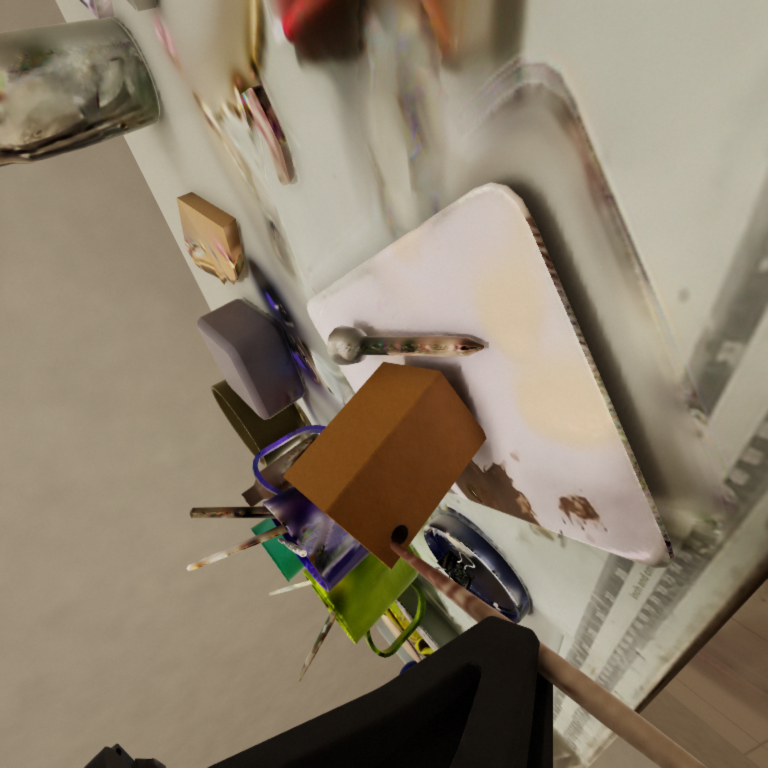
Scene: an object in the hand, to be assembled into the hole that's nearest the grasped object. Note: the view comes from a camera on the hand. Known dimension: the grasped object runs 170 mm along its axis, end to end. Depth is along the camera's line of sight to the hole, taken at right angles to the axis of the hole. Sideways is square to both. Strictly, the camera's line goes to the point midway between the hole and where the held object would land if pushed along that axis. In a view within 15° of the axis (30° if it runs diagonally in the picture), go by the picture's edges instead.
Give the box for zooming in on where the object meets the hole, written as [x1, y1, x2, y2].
[340, 510, 440, 610]
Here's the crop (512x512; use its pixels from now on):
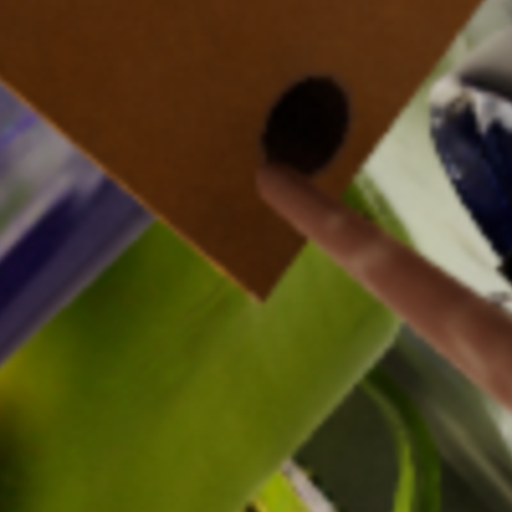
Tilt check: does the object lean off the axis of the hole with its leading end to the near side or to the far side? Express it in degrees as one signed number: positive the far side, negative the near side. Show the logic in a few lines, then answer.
Leading end at (264, 174)
30 mm back along its center line: (455, 320)
If it were straight, that would be at (508, 364)
The difference has a component of 60.9 px to the near side
At about 10.15 px/mm, that's 60.9 / 10.15 = 6.0 mm
Its back end leans asin(6.0 / 30) = 12° that way, so its leading end points to the far side
=> 12
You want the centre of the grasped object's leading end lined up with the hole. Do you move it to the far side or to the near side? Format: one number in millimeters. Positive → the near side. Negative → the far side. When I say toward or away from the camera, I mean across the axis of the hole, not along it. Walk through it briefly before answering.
Leading end at (264, 174), hole at (306, 127)
Gap along the axis ≈ 1.5 mm
Pushed straight in, it lands at (254, 166)
Its miss has a component of 22.4 px to the near side
Scale that way ≈ 9.3 px/mm
Offset = 22.4 / 9.3 = 2.4 mm
=> -2.4
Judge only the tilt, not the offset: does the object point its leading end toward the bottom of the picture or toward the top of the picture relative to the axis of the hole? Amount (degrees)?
0°
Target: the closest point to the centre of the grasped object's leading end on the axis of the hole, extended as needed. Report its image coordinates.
(317, 135)
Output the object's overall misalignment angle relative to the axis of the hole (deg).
12°
